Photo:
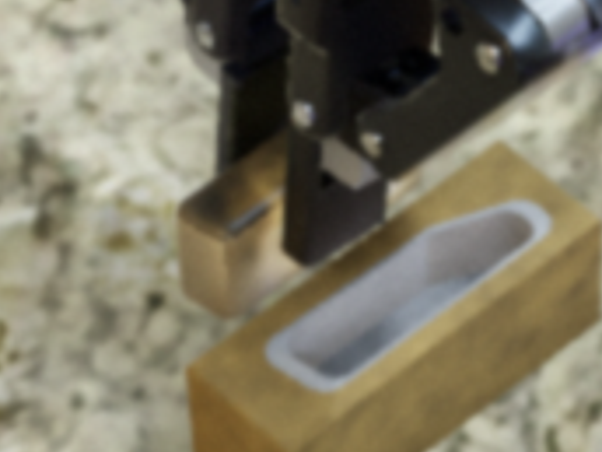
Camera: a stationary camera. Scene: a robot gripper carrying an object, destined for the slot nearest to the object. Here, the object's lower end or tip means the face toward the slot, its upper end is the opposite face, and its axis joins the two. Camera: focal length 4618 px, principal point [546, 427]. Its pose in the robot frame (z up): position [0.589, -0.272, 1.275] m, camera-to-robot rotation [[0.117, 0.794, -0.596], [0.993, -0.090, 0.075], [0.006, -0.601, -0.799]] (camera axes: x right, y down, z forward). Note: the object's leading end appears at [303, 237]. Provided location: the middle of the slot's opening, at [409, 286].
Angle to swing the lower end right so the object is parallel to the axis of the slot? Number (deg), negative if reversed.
-0.5
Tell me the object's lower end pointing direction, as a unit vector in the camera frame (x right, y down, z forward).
[0.00, 0.59, 0.80]
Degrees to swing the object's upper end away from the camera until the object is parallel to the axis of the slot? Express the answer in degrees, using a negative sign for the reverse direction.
0.5
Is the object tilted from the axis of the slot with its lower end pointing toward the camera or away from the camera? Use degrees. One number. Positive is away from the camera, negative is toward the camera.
0.5
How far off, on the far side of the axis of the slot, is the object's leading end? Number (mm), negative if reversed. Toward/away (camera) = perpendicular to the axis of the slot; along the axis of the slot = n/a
11.8
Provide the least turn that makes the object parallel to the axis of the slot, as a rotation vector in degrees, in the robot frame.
[0, 0, 0]
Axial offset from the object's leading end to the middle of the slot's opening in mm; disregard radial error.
1.9 mm
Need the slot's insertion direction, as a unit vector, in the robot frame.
[0.00, 0.00, -1.00]
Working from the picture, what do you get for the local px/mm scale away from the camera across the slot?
4.0
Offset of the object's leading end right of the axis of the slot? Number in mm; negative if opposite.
-20.2
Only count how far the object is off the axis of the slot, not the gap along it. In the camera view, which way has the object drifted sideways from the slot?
To the left
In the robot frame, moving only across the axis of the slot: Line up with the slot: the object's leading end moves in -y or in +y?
+y
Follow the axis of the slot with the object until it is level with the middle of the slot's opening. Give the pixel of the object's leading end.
[303, 243]
